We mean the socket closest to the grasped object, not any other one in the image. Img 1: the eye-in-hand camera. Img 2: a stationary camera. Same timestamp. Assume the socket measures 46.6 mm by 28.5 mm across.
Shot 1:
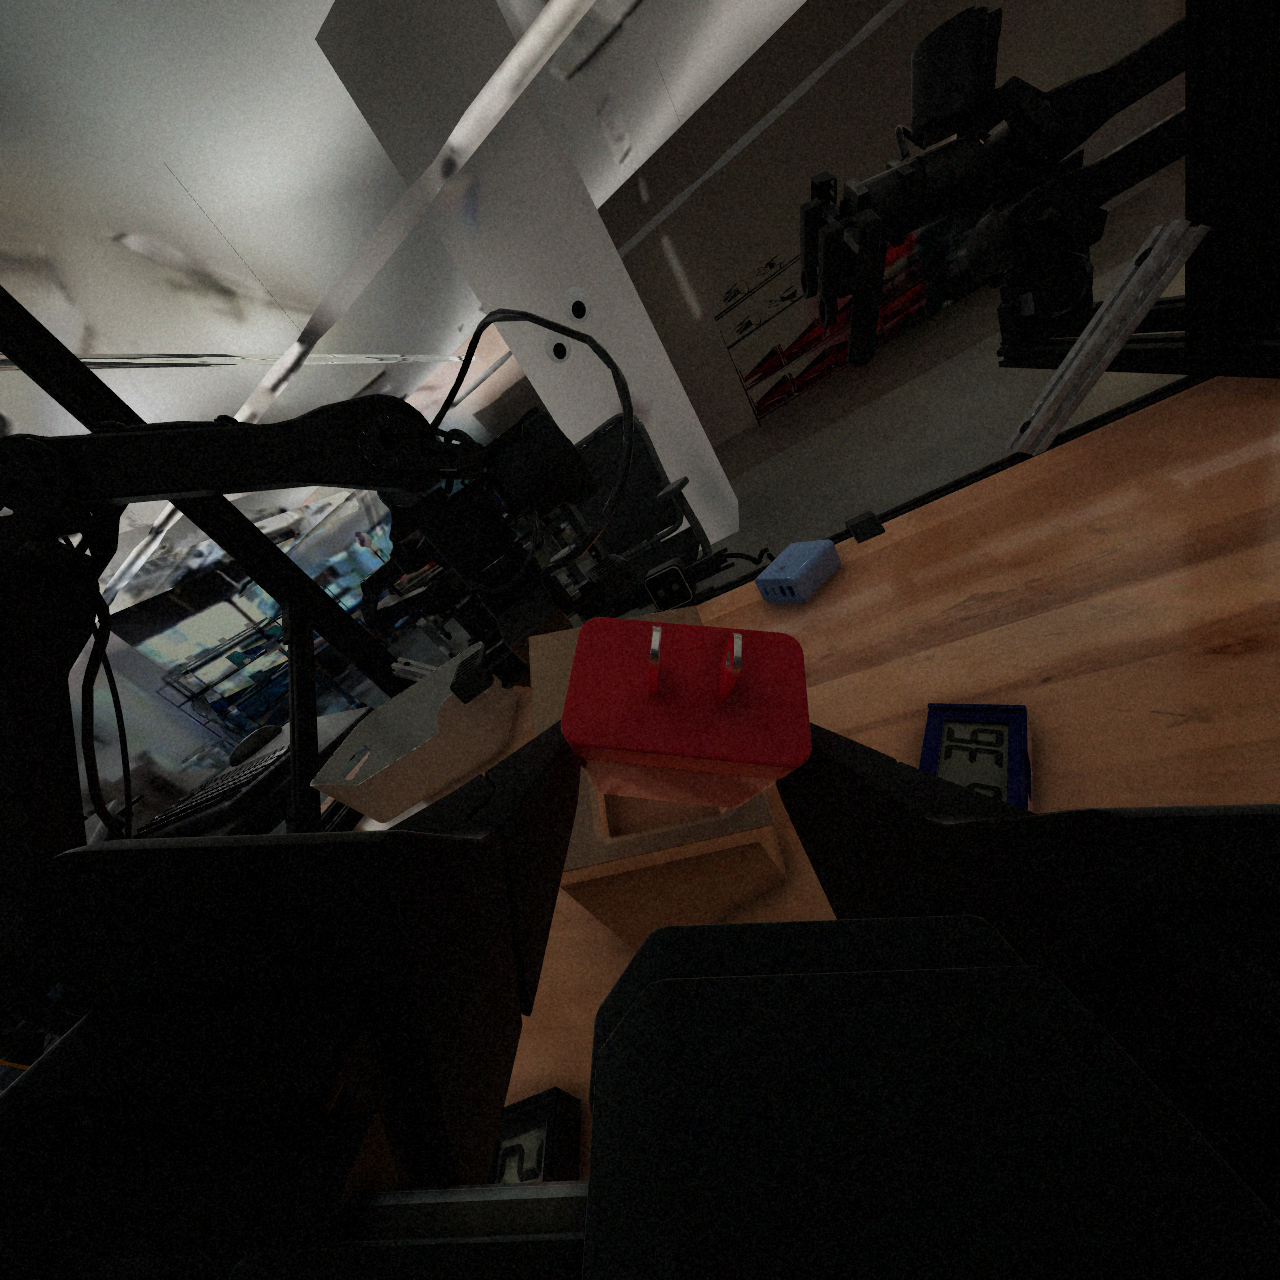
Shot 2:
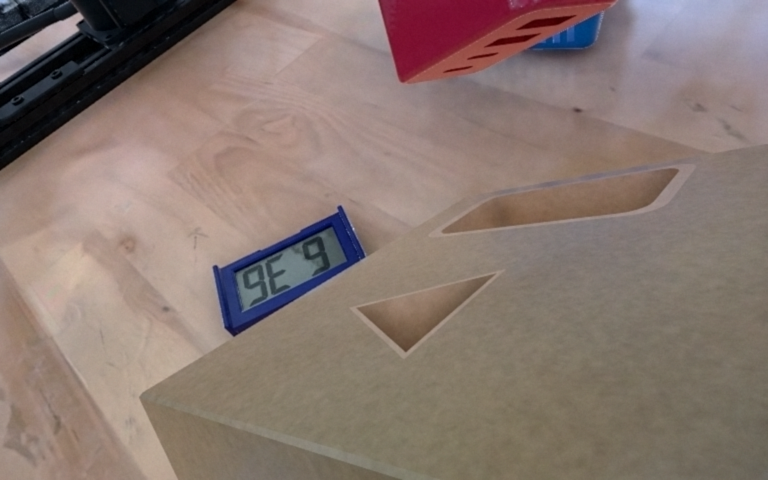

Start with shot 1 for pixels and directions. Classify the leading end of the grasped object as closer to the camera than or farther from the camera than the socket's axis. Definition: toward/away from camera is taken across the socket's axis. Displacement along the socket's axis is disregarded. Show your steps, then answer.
Shot 1: leading end at (670, 754), socket at (659, 785)
Shot 2: leading end at (497, 48), socket at (552, 202)
Let g be the gap along the axis, d the offset away from shot 1's camera, and s the offset to the right in shot 1
s ≈ 4.2 mm
In shot 1 it looks 8.6 mm out along the axis: 0.28 g + 0.96 d - 0.04 s = 8.6
In shot 2 it looks 34.8 mm out along the axis: 0.97 g - 0.19 d + 0.14 s = 34.8
Solving: g = 35.1 mm, d = -1.1 mm
Final answer: closer

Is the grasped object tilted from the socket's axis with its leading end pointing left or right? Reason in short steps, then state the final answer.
Leading end at (670, 754)
50 mm back along its center line: (684, 694)
If it were straight, that would be at (670, 670)
The difference has a component of 12.6 px right
At about 4.92 px/mm, that's 12.6 / 4.92 = 2.6 mm
Its tail end leans asin(2.6 / 50) = 3° that way, so its leading end points left
Final answer: left

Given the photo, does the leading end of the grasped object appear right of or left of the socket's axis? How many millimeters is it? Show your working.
Leading end at (670, 754), socket at (659, 785)
Gap along the axis ≈ 35.0 mm
Pushed straight in, it lands at (670, 787)
Its miss has a component of 11.4 px right
Scale that way ≈ 2.68 px/mm
Offset = 11.4 / 2.68 = 4.3 mm
Final answer: 4.3 mm right

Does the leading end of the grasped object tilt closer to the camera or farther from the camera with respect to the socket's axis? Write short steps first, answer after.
If it were straight, the grasped object would be seen about 20° from end-on
It's seen about 14° from end-on
Its tail end leans 20 - 14 = 6° closer to the camera, so its leading end points farther from the camera
Final answer: farther

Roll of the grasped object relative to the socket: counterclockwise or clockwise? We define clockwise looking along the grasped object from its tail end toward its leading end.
clockwise

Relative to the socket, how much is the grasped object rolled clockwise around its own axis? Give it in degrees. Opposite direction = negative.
17
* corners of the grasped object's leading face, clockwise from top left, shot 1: (603, 705), (745, 719), (746, 810), (590, 793)
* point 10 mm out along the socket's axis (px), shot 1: (658, 777)
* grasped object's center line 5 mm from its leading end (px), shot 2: (491, 25)
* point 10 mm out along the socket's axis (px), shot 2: (540, 158)
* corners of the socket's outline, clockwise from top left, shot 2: (433, 235), (492, 197), (684, 165), (646, 210)
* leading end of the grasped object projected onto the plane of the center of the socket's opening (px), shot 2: (538, 202)
